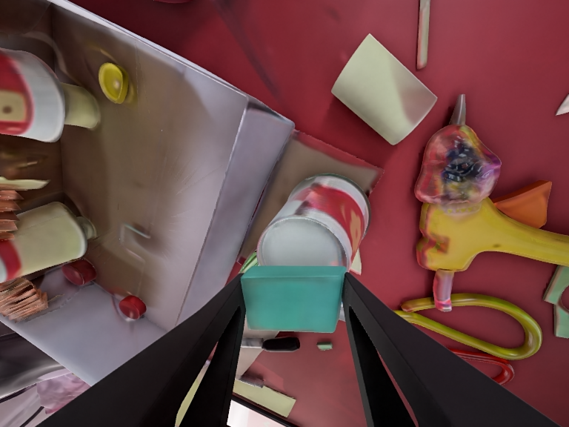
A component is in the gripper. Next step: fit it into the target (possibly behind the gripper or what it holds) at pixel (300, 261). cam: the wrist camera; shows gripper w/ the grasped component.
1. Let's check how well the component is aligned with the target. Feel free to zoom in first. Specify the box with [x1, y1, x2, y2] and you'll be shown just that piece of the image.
[170, 150, 390, 370]
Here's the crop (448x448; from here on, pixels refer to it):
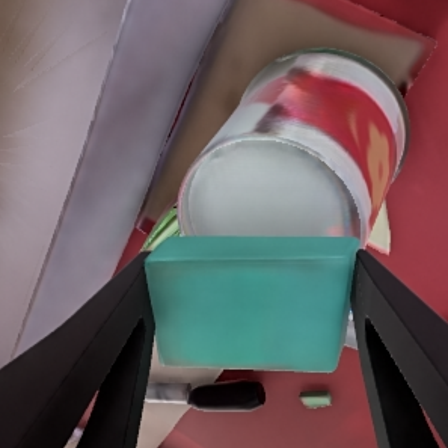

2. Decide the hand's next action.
Tilt the component's rear end 16 degrees left and 5 degrees closer to the camera, pivoting on its leading end. Move the component 4.3 mm left and 10.7 mm closer to the camera. Then guide it straight in.

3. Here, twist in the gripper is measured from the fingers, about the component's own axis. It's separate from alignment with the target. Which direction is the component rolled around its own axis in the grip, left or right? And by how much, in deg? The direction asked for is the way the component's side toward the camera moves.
right, 1 degree

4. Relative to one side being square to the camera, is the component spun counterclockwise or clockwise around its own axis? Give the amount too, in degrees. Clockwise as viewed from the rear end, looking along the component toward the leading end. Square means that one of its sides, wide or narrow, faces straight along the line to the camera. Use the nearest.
clockwise, 1 degree
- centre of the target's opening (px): x=266, y=227
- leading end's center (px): x=259, y=294
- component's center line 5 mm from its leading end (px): x=259, y=310
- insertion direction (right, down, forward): [0.28, -0.34, 0.90]
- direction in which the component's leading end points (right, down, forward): [0.04, -0.49, 0.87]
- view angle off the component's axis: 50 degrees
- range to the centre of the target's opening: 12.1 cm
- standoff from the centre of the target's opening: 13.0 mm
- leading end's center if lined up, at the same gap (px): x=254, y=255
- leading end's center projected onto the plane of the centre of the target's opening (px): x=270, y=262
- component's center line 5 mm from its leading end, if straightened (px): x=255, y=307
